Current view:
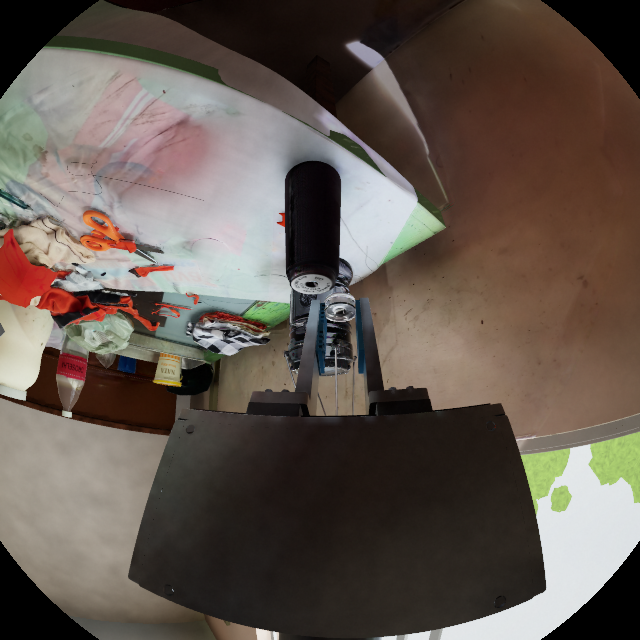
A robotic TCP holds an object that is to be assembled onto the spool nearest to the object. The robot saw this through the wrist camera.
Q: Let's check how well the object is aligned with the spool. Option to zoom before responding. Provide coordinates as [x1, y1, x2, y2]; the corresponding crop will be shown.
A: [230, 200, 420, 390]
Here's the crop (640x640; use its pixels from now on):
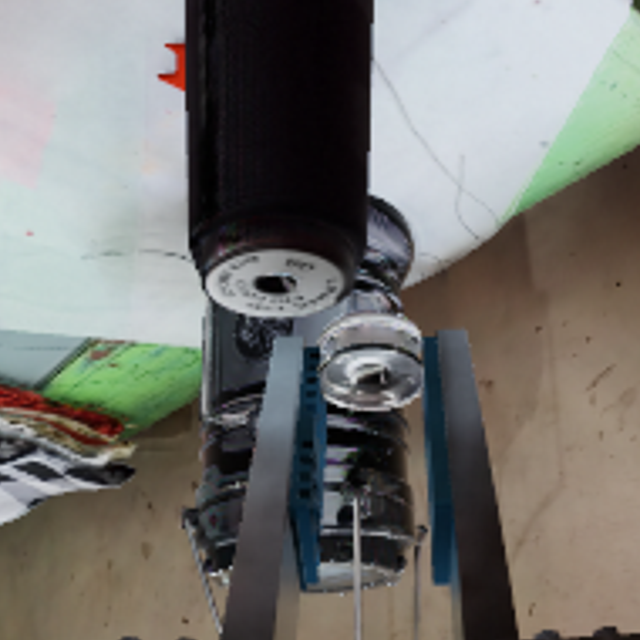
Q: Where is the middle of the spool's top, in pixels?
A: (278, 284)
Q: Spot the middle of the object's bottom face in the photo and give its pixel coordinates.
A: (370, 341)
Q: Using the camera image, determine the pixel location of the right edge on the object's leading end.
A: (422, 341)
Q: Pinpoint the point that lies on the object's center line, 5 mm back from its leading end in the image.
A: (370, 361)
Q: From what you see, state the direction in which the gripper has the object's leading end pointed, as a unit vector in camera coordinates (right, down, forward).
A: [0.02, -0.84, 0.54]
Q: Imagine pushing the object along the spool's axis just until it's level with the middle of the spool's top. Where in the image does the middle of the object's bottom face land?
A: (368, 290)
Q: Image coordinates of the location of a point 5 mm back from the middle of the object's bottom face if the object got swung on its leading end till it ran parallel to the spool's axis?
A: (371, 364)
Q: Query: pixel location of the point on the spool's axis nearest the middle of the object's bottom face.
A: (277, 336)
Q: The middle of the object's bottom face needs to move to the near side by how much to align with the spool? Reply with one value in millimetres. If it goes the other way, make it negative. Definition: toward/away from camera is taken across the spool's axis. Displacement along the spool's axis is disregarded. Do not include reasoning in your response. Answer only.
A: 3.2
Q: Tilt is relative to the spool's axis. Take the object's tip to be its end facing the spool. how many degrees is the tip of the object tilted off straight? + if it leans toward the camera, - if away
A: -12°
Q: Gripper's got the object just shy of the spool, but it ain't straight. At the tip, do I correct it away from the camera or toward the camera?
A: Toward
